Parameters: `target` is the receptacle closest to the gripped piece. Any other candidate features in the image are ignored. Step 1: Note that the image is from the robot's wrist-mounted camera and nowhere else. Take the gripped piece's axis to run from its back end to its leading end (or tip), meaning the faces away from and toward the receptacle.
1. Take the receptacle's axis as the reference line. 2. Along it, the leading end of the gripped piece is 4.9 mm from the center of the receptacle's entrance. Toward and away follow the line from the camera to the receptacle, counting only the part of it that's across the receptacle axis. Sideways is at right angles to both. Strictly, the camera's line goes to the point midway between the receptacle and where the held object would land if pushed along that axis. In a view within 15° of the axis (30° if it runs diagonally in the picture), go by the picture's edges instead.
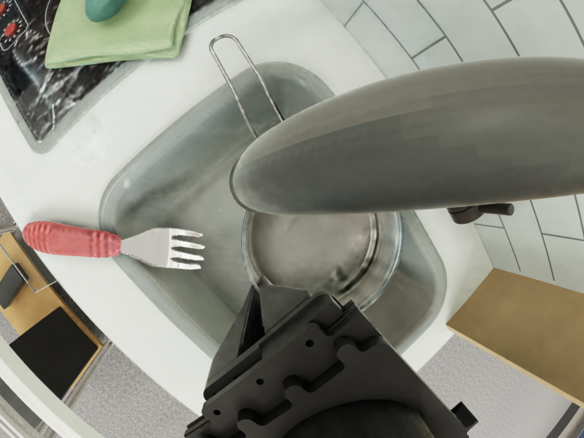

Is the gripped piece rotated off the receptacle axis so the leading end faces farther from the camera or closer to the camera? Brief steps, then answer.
If it were straight, the gripped piece would be seen about 18° from end-on
It's seen about 22° from end-on
Its back end leans 22 - 18 = 4° farther from the camera, so its leading end points closer to the camera
Final answer: Closer
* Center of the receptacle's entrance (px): (300, 262)
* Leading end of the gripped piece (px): (315, 234)
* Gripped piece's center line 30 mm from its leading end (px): (335, 242)
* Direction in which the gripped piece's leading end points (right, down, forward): [-0.30, -0.16, 0.94]
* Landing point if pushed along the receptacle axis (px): (313, 234)
